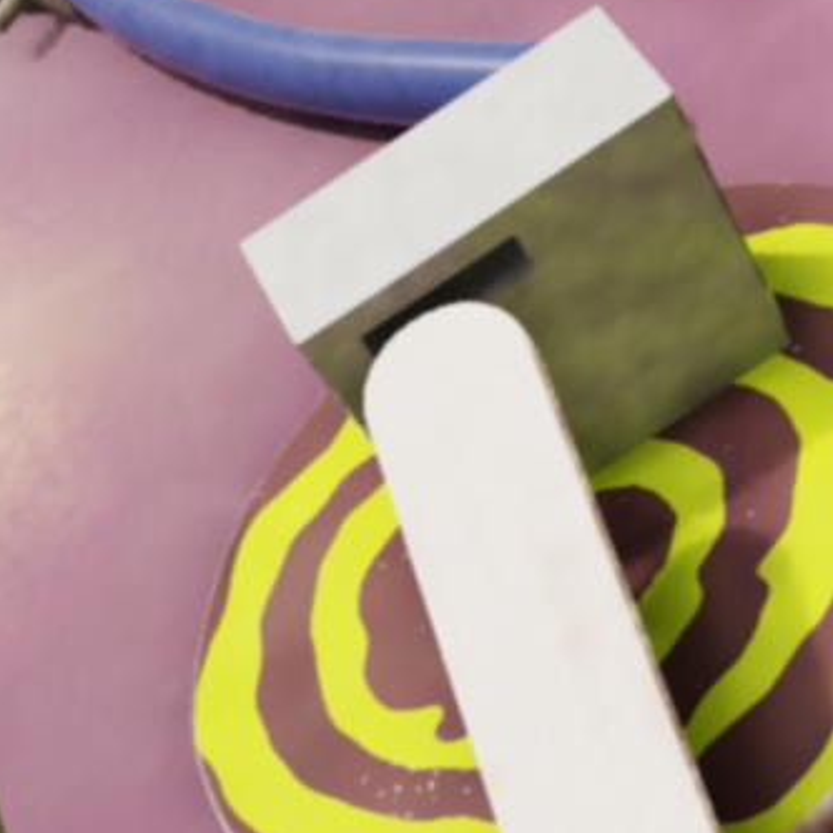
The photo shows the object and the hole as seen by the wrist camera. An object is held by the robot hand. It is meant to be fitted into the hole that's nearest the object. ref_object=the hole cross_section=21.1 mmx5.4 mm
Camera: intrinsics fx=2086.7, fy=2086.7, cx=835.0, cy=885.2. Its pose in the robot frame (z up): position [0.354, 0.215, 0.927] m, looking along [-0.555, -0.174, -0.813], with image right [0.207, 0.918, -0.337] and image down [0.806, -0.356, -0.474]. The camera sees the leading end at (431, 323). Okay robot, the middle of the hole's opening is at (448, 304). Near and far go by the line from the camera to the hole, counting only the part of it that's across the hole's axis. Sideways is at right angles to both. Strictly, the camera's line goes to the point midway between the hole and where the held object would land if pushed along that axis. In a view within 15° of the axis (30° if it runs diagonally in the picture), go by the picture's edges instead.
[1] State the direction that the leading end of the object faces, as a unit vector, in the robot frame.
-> [-0.98, -0.08, 0.18]
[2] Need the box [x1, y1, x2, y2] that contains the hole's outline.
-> [356, 232, 538, 373]
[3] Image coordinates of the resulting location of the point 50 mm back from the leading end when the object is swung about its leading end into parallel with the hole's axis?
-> (607, 601)
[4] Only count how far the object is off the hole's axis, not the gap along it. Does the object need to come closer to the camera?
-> No.
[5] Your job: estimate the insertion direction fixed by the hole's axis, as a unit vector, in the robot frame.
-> [-0.96, -0.27, 0.00]
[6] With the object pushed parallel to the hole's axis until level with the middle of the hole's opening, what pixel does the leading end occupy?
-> (418, 303)
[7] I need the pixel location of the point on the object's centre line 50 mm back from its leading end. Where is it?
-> (561, 696)
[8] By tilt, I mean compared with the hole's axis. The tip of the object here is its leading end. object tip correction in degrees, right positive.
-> -10
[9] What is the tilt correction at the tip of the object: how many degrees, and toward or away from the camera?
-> 11° away from the camera
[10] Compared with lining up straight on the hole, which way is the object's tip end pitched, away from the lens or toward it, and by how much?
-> Toward the lens, 11°
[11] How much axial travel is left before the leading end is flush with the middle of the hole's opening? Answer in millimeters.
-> 4.2 mm
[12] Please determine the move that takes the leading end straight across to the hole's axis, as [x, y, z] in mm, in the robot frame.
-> [-0.7, 2.6, -2.2]
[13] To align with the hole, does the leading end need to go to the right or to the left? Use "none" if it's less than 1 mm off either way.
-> right
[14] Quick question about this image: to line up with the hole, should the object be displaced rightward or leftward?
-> It should be displaced rightward.
